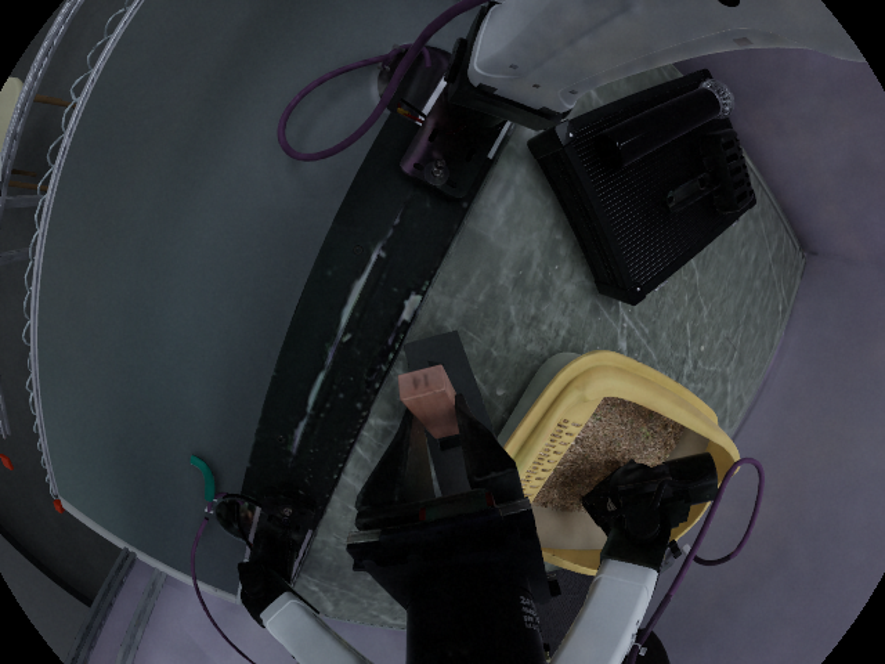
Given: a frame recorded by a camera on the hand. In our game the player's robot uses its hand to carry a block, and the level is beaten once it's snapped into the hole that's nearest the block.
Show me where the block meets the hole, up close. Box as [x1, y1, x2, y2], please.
[380, 310, 540, 470]
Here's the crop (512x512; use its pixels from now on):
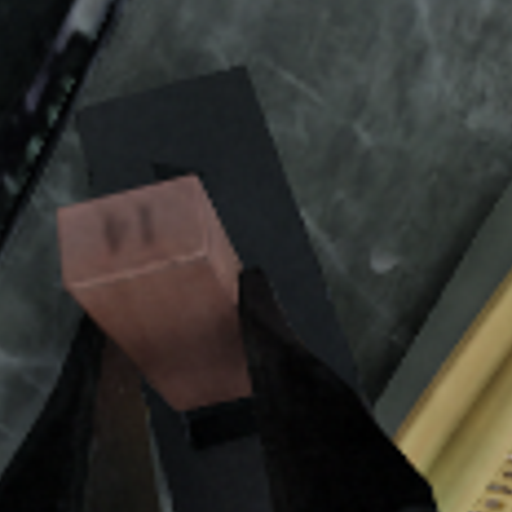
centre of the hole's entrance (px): (240, 401)
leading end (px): (224, 369)
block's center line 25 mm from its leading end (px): (198, 332)
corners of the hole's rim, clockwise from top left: (173, 384), (286, 352), (308, 419), (191, 452)
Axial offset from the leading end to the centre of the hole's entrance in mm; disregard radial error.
Unclear from this far: probably 2 to 29 mm. A closer look would help.
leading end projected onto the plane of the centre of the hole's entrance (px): (228, 391)
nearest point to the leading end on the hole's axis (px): (235, 380)
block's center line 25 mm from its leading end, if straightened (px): (213, 321)
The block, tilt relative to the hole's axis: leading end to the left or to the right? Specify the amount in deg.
8 deg right
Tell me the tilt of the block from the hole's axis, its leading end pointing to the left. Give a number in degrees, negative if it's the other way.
-8
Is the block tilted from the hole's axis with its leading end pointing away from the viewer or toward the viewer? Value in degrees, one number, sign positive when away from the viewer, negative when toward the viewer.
4
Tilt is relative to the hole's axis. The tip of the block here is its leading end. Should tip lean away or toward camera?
toward
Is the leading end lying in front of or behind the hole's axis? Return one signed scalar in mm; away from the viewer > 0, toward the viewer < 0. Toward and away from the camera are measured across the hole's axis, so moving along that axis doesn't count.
3.2
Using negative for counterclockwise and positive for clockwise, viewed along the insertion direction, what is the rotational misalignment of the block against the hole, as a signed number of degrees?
+6°
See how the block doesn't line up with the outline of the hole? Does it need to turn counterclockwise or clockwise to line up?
counterclockwise
